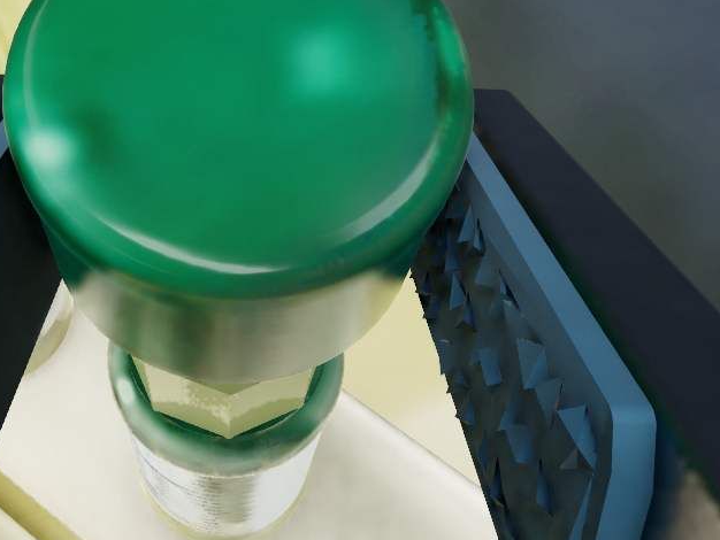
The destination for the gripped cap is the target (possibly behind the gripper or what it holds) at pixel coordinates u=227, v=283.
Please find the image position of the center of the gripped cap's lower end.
(233, 207)
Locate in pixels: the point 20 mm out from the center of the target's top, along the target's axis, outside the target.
(228, 208)
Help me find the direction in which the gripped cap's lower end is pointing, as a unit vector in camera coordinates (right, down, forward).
[-0.01, 0.45, 0.89]
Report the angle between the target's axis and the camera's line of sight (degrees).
24°
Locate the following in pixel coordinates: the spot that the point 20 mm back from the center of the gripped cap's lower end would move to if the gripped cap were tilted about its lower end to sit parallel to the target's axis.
(236, 84)
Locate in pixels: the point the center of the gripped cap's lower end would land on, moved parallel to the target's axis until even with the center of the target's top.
(230, 329)
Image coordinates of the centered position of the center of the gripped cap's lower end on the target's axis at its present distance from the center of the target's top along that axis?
(228, 151)
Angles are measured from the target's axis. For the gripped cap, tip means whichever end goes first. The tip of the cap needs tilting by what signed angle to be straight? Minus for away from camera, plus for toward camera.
+2°
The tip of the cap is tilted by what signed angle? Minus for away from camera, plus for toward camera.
-2°
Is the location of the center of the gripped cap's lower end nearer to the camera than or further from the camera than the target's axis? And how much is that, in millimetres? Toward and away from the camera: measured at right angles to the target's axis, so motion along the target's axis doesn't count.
nearer, 6.1 mm
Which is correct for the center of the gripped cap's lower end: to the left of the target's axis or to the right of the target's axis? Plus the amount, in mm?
right, 0.5 mm
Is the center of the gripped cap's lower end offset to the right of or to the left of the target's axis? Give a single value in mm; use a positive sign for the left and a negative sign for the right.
-0.5
